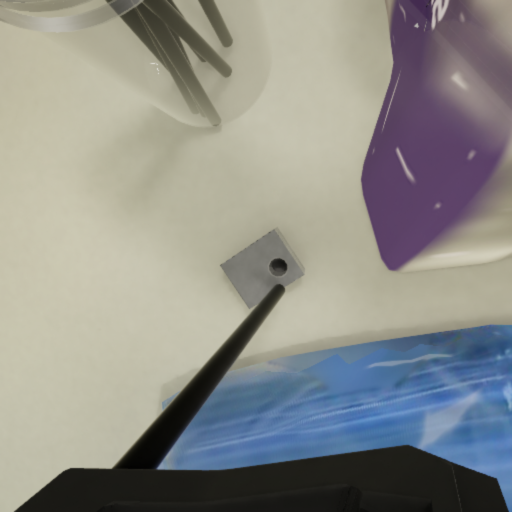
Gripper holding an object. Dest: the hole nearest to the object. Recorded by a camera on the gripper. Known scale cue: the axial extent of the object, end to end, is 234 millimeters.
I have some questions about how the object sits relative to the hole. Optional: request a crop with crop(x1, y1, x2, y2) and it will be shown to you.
crop(220, 230, 320, 330)
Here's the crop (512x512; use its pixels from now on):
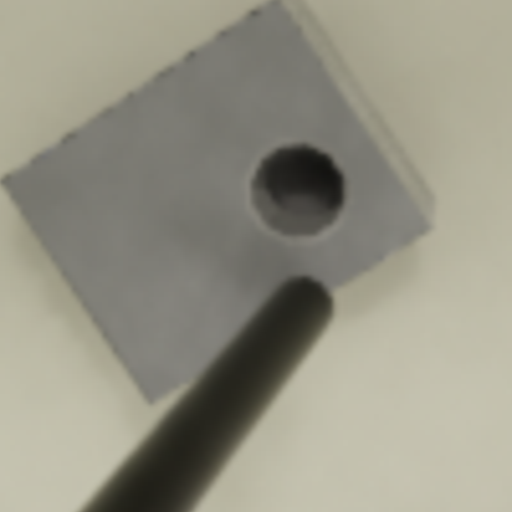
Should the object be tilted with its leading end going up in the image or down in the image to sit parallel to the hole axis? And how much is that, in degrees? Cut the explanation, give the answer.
2° down
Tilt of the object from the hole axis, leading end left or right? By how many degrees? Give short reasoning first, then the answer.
Leading end at [302, 308]
50 mm back along its center line: [205, 428]
If it were straight, that would be at [261, 415]
The difference has a component of 56.9 px left
At about 9.24 px/mm, that's 56.9 / 9.24 = 6.2 mm
Its rear end leans asin(6.2 / 50) = 7° that way, so its leading end points right
Answer: 7° right
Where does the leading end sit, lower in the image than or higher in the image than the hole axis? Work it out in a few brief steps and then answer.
Leading end at [302, 308], hole at [298, 191]
Gap along the axis ≈ 11.4 mm
Pushed straight in, it lands at [309, 289]
Its miss has a component of 97.3 px down in the image
Scale that way ≈ 7.07 px/mm
Offset = 97.3 / 7.07 = 13.8 mm
Answer: Lower
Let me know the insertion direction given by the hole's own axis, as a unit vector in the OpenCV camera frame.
[0.15, -0.14, 0.98]
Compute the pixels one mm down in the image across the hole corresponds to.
7.1
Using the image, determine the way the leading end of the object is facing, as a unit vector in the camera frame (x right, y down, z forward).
[0.27, -0.17, 0.95]
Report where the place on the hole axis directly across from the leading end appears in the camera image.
[290, 206]
